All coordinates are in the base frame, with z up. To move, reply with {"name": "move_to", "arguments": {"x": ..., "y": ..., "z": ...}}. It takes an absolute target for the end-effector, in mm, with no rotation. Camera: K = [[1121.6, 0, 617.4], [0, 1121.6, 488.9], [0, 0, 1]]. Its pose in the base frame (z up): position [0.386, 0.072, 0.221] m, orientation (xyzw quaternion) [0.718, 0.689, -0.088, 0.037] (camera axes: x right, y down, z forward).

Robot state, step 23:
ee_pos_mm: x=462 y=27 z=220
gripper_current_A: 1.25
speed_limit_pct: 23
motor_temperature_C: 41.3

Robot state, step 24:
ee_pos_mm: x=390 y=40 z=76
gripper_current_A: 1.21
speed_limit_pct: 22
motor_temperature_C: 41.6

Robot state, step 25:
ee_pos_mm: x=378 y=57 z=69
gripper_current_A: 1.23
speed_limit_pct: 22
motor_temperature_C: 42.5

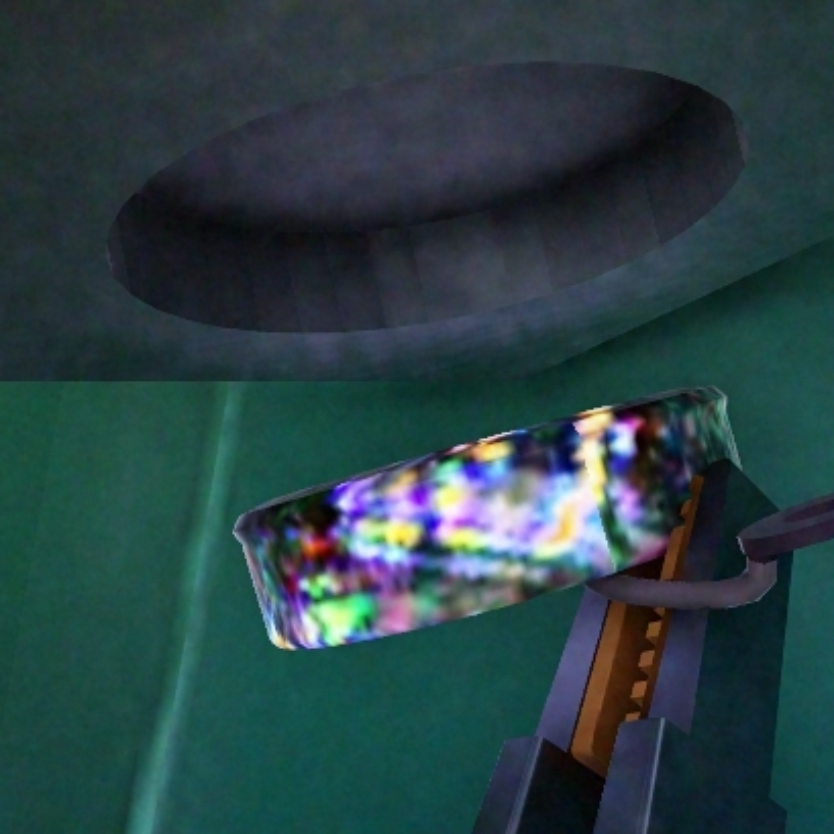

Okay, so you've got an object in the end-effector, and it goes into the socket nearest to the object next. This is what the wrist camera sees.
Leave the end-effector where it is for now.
{"name": "move_to", "arguments": {"x": 378, "y": 57, "z": 69}}
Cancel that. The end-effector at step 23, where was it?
x=462 y=27 z=220
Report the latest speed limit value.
22%
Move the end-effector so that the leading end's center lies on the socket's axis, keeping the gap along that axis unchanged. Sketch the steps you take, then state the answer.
Now at x=378 y=57 z=69
Move by x=-2 y=10 z=32
x: 378 - 2 = 376
y: 57 + 10 = 67
z: 69 + 32 = 101
Final answer: {"name": "move_to", "arguments": {"x": 376, "y": 67, "z": 101}}
